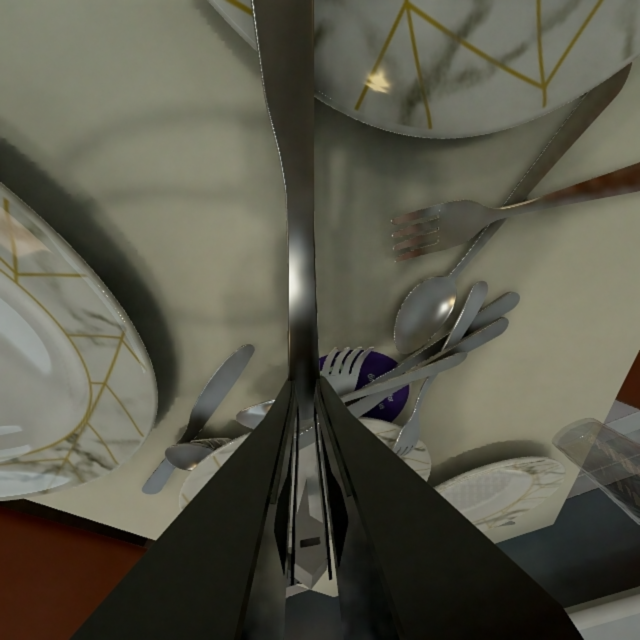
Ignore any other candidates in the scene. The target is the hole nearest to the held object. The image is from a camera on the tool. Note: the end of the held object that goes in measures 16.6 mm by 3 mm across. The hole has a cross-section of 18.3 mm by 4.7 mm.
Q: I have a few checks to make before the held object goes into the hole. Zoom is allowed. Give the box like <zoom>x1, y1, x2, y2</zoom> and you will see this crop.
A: <zoom>180, 280, 500, 600</zoom>
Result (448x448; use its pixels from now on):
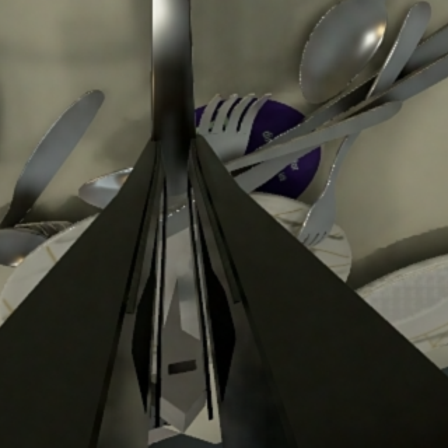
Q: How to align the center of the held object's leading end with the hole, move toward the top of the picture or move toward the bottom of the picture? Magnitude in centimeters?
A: 0.53 cm down
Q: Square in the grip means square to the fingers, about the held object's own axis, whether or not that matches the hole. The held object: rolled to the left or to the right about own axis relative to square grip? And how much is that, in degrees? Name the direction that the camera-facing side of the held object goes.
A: 2.0° right
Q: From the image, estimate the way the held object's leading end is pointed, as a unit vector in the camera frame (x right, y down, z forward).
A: [0.00, 0.94, 0.35]
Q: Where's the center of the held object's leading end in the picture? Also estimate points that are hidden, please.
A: [175, 192]
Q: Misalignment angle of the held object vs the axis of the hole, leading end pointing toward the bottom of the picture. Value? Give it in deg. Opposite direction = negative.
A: 5.5
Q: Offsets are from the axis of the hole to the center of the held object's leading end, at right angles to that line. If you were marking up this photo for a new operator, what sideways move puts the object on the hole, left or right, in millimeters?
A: Right, 6.2 mm
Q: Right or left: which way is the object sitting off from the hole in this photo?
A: left
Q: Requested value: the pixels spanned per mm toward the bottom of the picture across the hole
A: 2.4
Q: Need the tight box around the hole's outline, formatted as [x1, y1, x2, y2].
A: [167, 358, 197, 375]
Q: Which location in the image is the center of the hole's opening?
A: [182, 367]
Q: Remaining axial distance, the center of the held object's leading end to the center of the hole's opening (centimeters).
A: Unclear when looking along the axis: probably 14.00 to 16.70 cm. A side view would help.
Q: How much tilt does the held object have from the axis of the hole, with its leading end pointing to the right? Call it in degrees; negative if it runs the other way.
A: 2.6
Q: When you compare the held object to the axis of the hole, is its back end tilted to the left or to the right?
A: Left
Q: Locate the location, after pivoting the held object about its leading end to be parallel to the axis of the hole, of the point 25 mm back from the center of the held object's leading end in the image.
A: [176, 143]
